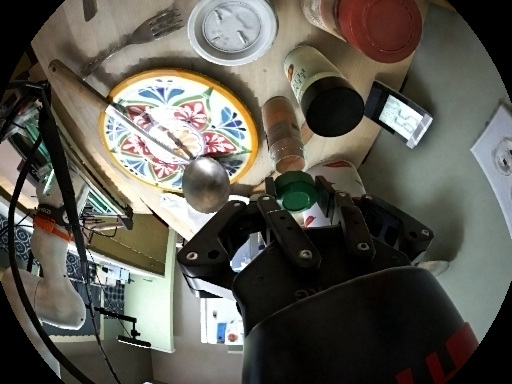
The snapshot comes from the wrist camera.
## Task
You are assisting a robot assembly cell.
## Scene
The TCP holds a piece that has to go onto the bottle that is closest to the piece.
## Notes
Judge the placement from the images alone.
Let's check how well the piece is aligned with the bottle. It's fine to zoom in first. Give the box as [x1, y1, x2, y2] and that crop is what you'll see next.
[240, 130, 340, 230]
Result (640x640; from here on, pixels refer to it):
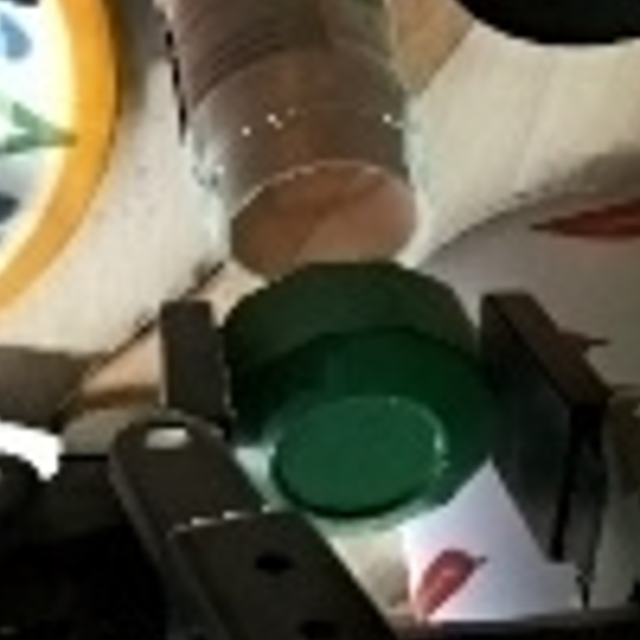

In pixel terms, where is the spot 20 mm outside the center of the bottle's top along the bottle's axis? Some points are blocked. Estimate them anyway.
[345, 341]

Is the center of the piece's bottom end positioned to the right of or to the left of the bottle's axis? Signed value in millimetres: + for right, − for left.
-1.6

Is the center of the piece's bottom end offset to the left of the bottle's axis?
yes

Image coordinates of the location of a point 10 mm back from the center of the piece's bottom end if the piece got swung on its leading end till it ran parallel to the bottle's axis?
[350, 434]

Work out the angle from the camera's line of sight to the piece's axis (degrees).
43

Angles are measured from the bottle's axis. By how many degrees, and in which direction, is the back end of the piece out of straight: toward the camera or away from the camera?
16°, toward the camera

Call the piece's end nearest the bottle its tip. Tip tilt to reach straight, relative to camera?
16° toward the camera.

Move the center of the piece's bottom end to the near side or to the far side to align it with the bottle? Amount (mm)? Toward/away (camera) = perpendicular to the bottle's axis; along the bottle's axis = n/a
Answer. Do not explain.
2.3 mm to the far side

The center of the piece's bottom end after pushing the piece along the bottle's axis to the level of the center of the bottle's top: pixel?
[313, 227]

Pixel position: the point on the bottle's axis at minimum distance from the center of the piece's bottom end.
[352, 378]

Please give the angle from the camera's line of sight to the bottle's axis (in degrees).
53

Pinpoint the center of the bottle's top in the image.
[325, 234]

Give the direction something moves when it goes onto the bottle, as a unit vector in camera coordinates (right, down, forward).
[-0.04, -0.86, 0.52]

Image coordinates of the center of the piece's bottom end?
[340, 372]

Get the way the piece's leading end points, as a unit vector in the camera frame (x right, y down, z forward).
[-0.02, -0.68, 0.73]
